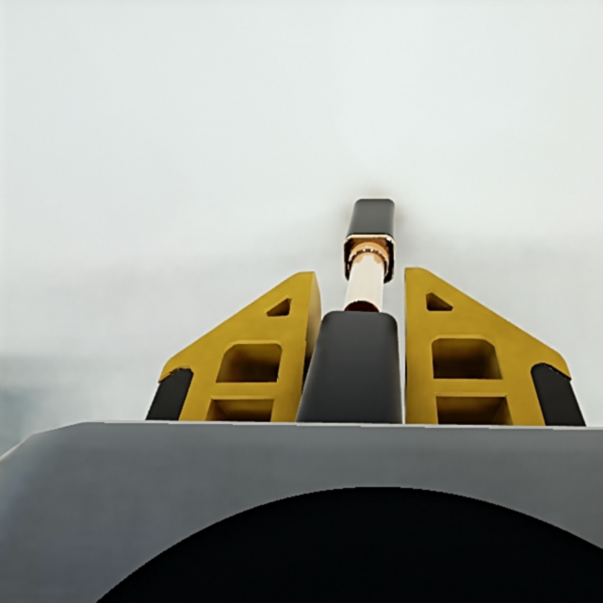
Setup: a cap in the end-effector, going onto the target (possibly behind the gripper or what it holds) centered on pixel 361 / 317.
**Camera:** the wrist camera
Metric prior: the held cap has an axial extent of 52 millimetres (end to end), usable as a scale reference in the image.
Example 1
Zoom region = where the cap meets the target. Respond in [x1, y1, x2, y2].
[220, 240, 480, 500]
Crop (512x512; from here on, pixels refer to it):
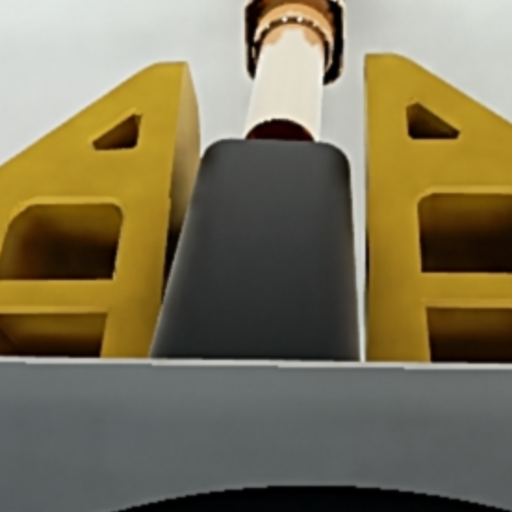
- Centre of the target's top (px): (279, 152)
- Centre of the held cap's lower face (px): (273, 208)
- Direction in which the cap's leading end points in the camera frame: [0.13, -0.35, 0.93]
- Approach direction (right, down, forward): [0.15, -0.41, 0.90]
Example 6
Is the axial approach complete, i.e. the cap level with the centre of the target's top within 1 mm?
No
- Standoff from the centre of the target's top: 21.9 mm
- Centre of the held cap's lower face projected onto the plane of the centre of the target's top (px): (285, 118)
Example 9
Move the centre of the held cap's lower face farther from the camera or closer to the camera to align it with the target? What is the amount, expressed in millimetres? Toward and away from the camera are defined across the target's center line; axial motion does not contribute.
4.5 mm farther
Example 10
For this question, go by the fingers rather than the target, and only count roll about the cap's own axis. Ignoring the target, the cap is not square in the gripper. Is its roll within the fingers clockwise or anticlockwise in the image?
Clockwise
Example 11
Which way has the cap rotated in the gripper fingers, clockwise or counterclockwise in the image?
Clockwise
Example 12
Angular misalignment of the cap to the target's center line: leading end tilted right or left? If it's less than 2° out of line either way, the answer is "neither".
neither
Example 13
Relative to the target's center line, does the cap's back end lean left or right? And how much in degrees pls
1° right
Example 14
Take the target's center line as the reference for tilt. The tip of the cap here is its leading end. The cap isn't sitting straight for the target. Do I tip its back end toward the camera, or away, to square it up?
Away
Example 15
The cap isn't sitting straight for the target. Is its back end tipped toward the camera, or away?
Toward
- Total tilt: 4°
